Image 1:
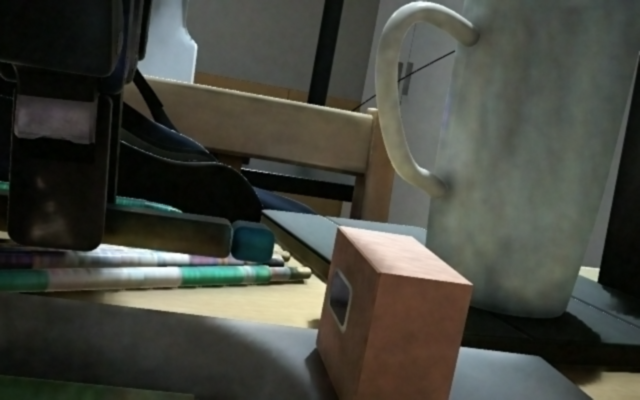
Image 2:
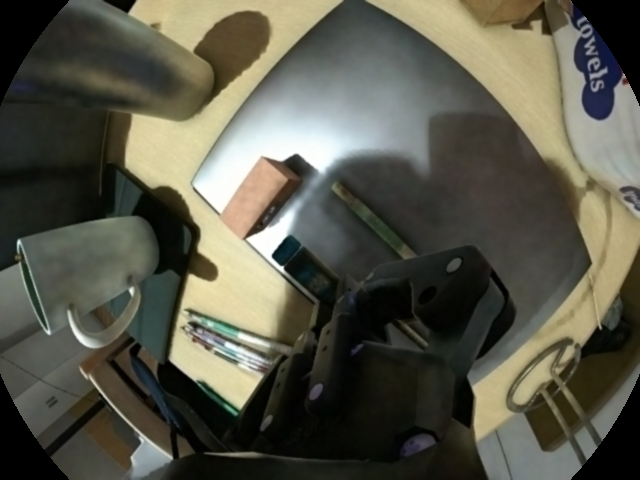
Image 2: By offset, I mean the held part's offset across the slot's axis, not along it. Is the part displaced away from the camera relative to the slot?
No
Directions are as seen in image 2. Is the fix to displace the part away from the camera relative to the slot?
Yes
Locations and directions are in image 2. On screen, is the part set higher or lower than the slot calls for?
lower
